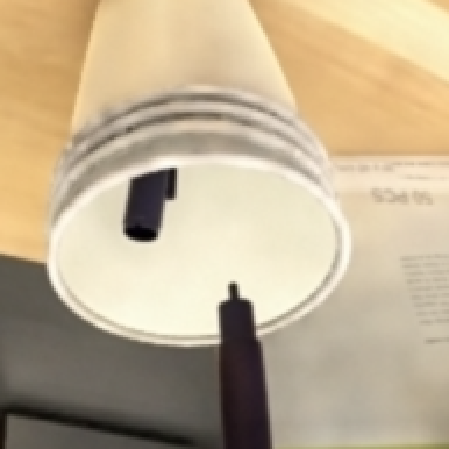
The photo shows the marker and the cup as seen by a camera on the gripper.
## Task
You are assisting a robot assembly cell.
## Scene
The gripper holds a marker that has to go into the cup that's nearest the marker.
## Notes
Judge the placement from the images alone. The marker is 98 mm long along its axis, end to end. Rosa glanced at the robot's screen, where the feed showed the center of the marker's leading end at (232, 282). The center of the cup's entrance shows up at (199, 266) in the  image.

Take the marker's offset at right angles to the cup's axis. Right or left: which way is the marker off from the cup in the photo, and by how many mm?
Right, 8.1 mm
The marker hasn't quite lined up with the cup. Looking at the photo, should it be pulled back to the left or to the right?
It should be pulled back to the left.
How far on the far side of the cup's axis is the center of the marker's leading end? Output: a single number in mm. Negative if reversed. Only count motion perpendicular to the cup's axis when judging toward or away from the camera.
3.9
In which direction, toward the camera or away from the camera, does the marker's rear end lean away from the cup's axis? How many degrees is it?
Away, 4 degrees
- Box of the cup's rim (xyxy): [58, 163, 338, 342]
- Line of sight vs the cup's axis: 52 degrees
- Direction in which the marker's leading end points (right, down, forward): [-0.02, -0.91, 0.41]
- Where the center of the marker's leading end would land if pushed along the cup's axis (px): (231, 272)
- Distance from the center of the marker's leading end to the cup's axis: 9.0 mm
